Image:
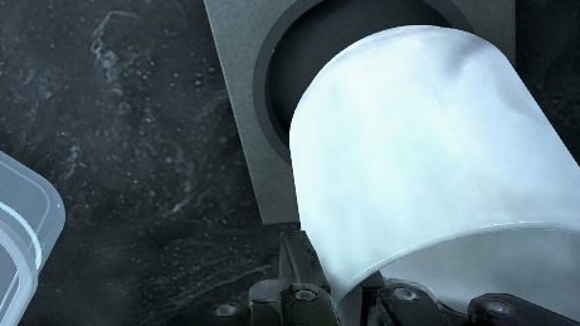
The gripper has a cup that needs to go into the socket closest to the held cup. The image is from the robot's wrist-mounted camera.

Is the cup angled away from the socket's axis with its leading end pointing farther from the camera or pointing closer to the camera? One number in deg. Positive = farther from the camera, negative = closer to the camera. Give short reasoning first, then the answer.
Leading end at (392, 108)
50 mm back along its center line: (429, 210)
If it were straight, that would be at (395, 174)
The difference has a component of 41.0 px farther from the camera
At about 2.91 px/mm, that's 41.0 / 2.91 = 14.1 mm
Its rear end leans asin(14.1 / 50) = 16° that way, so its leading end points closer to the camera
Final answer: -16
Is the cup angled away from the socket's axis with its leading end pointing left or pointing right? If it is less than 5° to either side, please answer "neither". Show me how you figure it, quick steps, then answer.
Leading end at (392, 108)
50 mm back along its center line: (429, 210)
If it were straight, that would be at (395, 174)
The difference has a component of 36.3 px right
At about 3.56 px/mm, that's 36.3 / 3.56 = 10.2 mm
Its rear end leans asin(10.2 / 50) = 12° that way, so its leading end points left
Final answer: left
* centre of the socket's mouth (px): (362, 93)
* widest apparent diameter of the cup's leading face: 199 px
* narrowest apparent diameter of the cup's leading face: 141 px
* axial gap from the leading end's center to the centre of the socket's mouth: 16.0 mm
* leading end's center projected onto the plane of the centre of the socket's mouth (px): (391, 92)
